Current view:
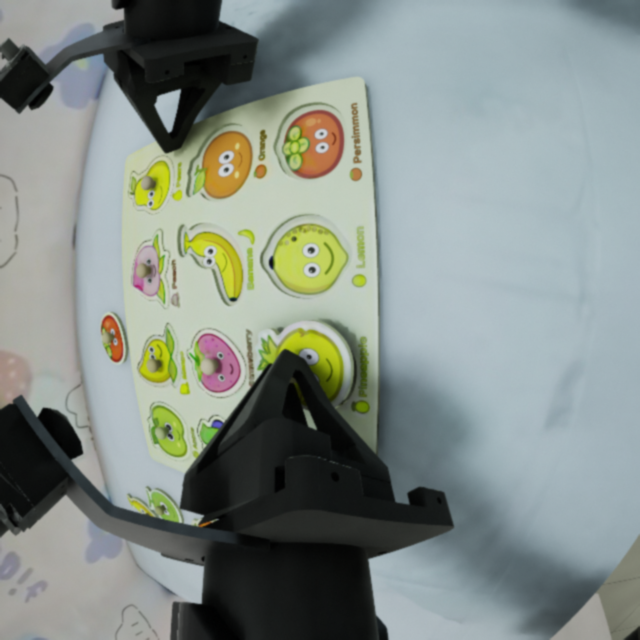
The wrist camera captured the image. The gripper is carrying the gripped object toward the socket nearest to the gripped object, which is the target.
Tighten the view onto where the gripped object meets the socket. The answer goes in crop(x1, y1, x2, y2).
crop(230, 280, 420, 470)
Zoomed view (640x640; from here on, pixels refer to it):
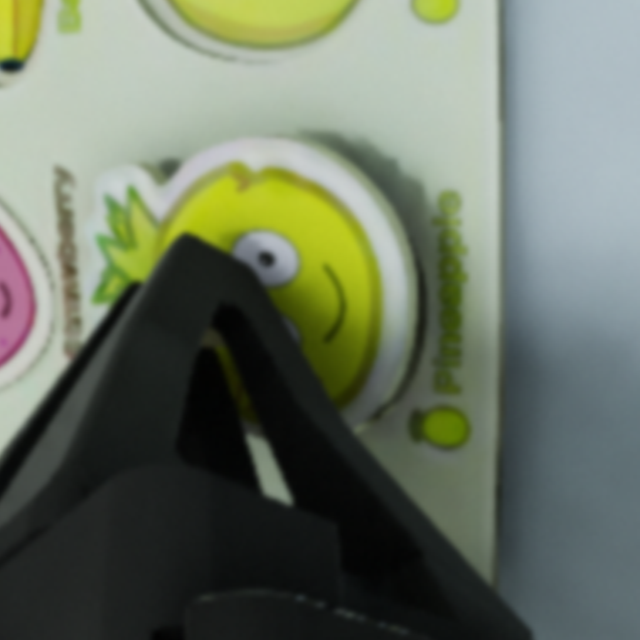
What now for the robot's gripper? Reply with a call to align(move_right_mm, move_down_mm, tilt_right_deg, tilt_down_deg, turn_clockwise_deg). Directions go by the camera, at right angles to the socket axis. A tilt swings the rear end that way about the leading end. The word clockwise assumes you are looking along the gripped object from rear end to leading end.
align(-3.6, 6.5, 8, 2, 0)
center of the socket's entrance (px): [252, 302]
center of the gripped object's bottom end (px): [241, 288]
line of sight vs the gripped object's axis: 35 degrees
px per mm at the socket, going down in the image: 5.2
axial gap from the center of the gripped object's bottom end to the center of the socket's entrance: 12.7 mm
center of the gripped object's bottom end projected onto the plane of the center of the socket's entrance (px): [270, 269]
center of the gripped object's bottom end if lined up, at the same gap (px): [222, 322]
